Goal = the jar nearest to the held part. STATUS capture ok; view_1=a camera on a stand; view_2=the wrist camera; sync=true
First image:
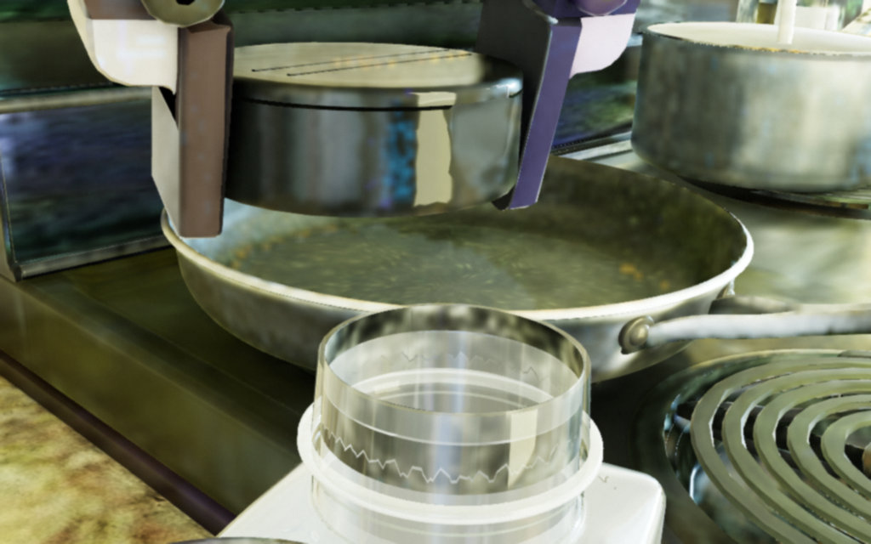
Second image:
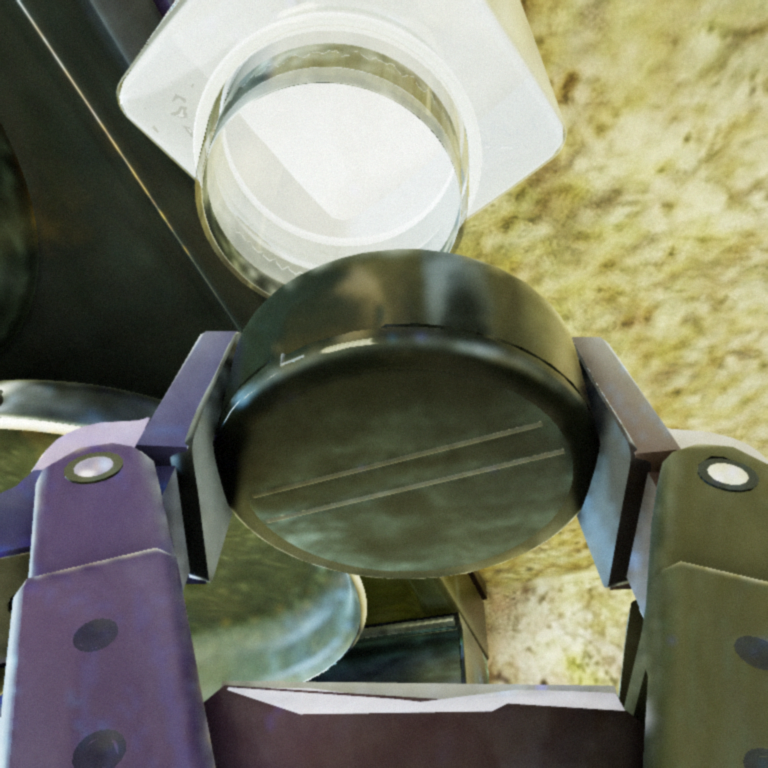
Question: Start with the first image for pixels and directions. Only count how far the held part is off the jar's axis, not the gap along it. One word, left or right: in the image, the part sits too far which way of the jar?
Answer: left
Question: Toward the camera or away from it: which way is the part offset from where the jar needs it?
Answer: Away
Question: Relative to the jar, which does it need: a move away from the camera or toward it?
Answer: toward
